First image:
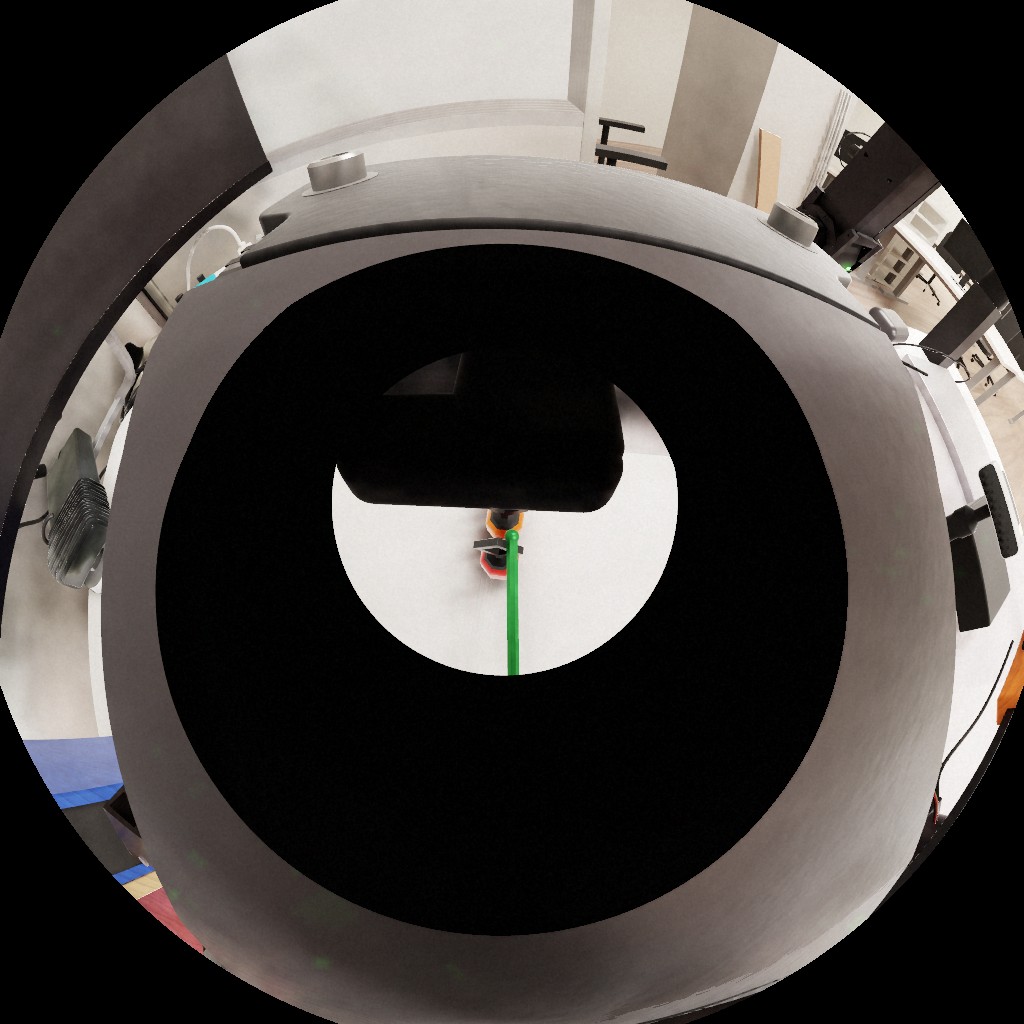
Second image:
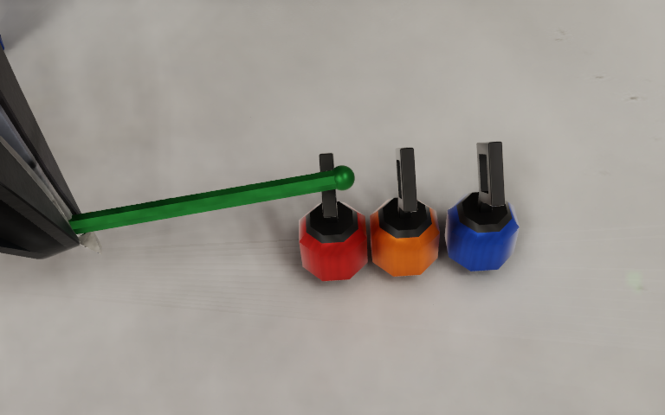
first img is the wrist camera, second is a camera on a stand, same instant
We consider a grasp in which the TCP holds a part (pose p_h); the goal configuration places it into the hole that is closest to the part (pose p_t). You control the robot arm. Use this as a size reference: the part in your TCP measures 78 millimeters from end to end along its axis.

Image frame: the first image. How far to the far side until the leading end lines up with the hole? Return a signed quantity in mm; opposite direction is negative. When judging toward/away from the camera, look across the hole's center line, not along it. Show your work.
The first image: leading end at x=511, y=529, hole at x=503, y=508
The second image: leading end at x=354, y=175, hole at x=399, y=179
Let g be the gap along the axis, d the offset away from the first image's camera, and s the offset to the right in the first image
s ≈ 4.0 mm
In the first image it looks 7.1 mm out along the axis: 0.94 g + 0.33 d = 7.1
In the second image it looks -1.3 mm across the axis (down is positive): 0.63 d + 0.78 s = -1.3
Solving: g = 10.0 mm, d = -7.0 mm
=> +7.0

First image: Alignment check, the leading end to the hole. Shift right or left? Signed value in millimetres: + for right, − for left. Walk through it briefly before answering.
Leading end at x=511, y=529, hole at x=503, y=508
Gap along the axis ≈ 10.0 mm
Pushed straight in, it lands at x=515, y=503
Its miss has a component of 10.5 px right
Scale that way ≈ 2.62 px/mm
Offset = 10.5 / 2.62 = 4.0 mm
=> -4.0

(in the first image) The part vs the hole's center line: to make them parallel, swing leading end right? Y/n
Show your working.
Leading end at x=511, y=529
50 mm back along its center line: x=513, y=669
If it were straight, that would be at x=493, y=668
The difference has a component of 19.5 px right
At about 2.94 px/mm, that's 19.5 / 2.94 = 6.6 mm
Its rear end leans asin(6.6 / 50) = 8° that way, so its leading end points left
=> Yes
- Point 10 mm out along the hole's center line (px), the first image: x=500, y=533
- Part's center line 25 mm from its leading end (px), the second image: x=237, y=196
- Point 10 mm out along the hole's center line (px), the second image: x=354, y=182
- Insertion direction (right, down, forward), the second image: [1.00, -0.07, -0.01]
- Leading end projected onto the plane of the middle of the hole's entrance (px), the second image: x=402, y=172

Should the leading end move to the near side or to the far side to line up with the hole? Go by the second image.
Far side
